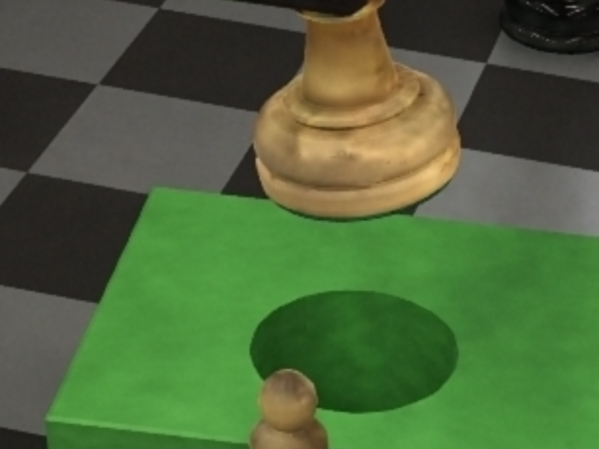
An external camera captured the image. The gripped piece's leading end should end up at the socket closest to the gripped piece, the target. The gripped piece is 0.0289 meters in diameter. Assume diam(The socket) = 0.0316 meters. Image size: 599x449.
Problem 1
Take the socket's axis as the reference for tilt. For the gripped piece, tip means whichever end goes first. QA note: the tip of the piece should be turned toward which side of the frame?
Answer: Left
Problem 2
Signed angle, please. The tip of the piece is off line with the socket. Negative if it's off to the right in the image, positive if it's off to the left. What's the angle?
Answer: -8°
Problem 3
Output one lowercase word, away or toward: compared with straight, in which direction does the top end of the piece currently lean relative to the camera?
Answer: away
